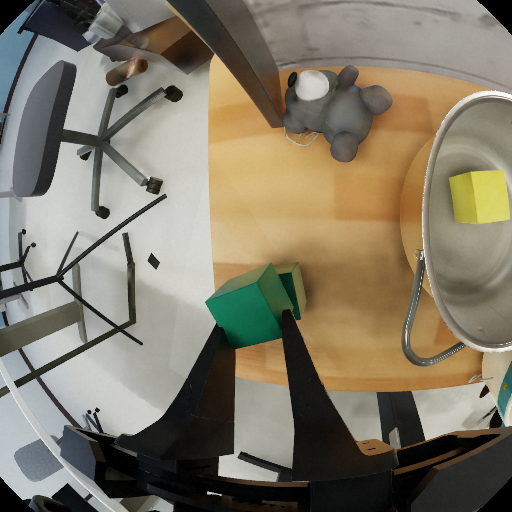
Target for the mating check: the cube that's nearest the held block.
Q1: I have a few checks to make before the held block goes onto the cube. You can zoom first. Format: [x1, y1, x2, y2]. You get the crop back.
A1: [190, 210, 340, 360]
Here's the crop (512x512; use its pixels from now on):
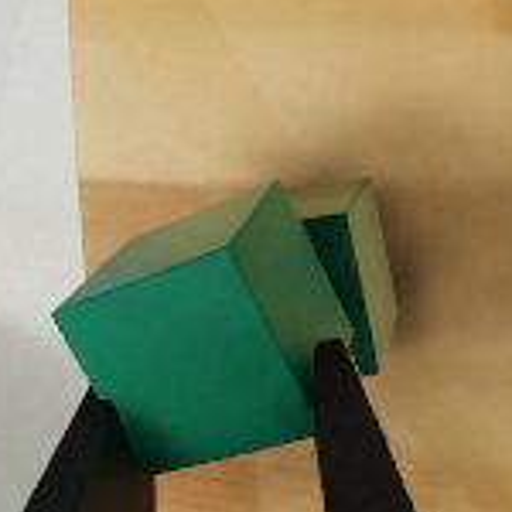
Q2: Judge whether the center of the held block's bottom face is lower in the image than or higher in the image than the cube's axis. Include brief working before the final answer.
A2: Leading end at (239, 285), cube at (280, 308)
Gap along the axis ≈ 4.2 mm
Pushed straight on, it lands at (247, 277)
Its miss has a component of 26.9 px up in the image
Scale that way ≈ 5.48 px/mm
Offset = 26.9 / 5.48 = 4.9 mm
Answer: higher
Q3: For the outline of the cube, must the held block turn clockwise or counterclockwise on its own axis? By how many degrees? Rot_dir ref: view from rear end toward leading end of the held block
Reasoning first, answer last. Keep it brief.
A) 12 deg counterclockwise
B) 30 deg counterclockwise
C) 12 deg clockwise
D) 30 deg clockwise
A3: Across its leading end, its midline runs from (200, 208) to (277, 358)
Matched to the cube, that would run from (217, 204) to (261, 361)
So it's rolled about 12° counterclockwise
Answer: C
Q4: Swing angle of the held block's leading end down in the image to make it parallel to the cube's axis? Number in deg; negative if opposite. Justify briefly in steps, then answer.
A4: Leading end at (239, 285)
20 mm back along its center line: (203, 343)
If it were straight, that would be at (198, 331)
The difference has a component of 12.0 px down in the image
At about 6.34 px/mm, that's 12.0 / 6.34 = 1.9 mm
Its rear end leans asin(1.9 / 20) = 5° that way, so its leading end points up in the image
Answer: +5
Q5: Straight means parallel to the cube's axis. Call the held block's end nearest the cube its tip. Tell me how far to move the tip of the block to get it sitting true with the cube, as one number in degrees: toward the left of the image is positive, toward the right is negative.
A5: -2°
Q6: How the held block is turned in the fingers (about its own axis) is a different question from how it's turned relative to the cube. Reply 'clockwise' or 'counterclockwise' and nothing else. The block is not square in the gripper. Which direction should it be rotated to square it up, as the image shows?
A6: clockwise
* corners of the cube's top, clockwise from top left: (181, 238), (346, 212), (379, 377), (220, 392)
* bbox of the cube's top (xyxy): [181, 212, 379, 392]
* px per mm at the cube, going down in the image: 5.4
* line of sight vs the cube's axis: 26 deg
